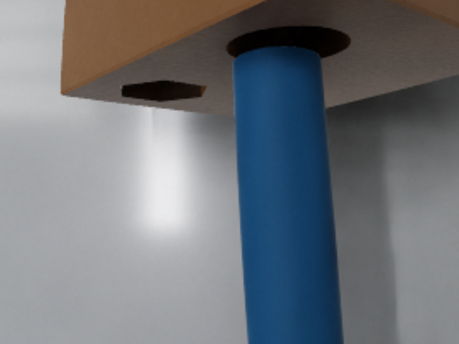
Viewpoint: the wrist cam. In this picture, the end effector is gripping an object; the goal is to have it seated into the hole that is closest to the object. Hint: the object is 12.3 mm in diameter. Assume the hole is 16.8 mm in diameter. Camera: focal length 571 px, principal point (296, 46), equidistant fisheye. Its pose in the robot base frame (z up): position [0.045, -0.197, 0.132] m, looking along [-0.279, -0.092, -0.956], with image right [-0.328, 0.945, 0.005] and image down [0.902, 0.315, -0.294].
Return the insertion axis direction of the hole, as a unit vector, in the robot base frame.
[-0.92, -0.39, 0.00]
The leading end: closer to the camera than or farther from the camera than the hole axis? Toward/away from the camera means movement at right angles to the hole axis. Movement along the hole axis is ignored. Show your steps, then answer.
Leading end at (276, 60), hole at (288, 46)
Gap along the axis ≈ 1.1 mm
Pushed straight in, it lands at (276, 52)
Its miss has a component of 5.3 px farther from the camera
Scale that way ≈ 2.11 px/mm
Offset = 5.3 / 2.11 = 2.5 mm
Answer: farther
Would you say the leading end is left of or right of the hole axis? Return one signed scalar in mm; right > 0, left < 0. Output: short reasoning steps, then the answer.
Leading end at (276, 60), hole at (288, 46)
Gap along the axis ≈ 1.1 mm
Pushed straight in, it lands at (276, 52)
Its miss has a component of 12.8 px left
Scale that way ≈ 7.3 px/mm
Offset = 12.8 / 7.3 = 1.8 mm
Answer: -1.8
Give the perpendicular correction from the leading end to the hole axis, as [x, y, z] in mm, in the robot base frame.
[-0.7, 1.6, 2.5]
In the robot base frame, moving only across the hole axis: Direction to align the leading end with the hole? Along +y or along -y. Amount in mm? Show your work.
Move right ≈ 1.8 mm, along [-0.39, 0.92, 0.00]
Move farther from the camera ≈ -2.5 mm, along [0.00, 0.00, -1.00]
y: 1.8 × 0.92 + -2.5 × 0.0 = 1.7 mm
Answer: 1.7 mm +y
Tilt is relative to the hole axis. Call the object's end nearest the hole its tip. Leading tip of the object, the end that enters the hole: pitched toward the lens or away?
Away
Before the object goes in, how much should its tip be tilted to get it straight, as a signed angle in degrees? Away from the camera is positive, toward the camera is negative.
-2°
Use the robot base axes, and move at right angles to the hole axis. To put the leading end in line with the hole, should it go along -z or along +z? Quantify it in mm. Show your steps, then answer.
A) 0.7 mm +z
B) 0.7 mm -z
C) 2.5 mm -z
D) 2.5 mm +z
Move right ≈ 1.8 mm, along [-0.39, 0.92, 0.00]
Move farther from the camera ≈ -2.5 mm, along [0.00, 0.00, -1.00]
z: 1.8 × 0.0 + -2.5 × -1.0 = 2.5 mm
Answer: D
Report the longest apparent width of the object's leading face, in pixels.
89
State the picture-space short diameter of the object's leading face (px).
28
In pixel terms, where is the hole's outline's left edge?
(226, 50)
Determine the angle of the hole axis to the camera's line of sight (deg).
73
